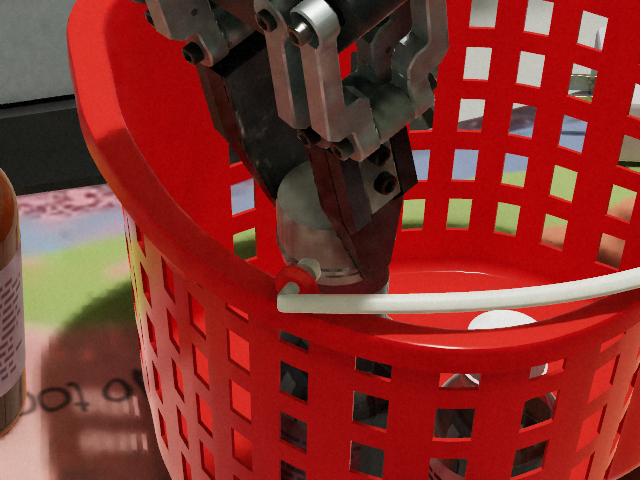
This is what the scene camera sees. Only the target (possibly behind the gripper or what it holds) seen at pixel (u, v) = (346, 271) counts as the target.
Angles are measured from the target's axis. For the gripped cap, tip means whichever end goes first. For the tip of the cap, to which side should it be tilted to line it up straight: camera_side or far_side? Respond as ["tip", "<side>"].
["tip", "camera_side"]

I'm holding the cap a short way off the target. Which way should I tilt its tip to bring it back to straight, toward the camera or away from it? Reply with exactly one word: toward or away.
toward

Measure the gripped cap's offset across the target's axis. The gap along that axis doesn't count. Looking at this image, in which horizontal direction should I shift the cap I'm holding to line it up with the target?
To the right.

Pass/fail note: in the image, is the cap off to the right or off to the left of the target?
Off to the left

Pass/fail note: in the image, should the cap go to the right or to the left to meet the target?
To the right

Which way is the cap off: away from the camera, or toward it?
away

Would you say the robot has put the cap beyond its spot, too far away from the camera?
Yes

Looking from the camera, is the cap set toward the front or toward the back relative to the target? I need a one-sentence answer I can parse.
It is set toward the back.

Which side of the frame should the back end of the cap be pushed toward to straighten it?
Right

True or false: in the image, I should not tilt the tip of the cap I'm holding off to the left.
False
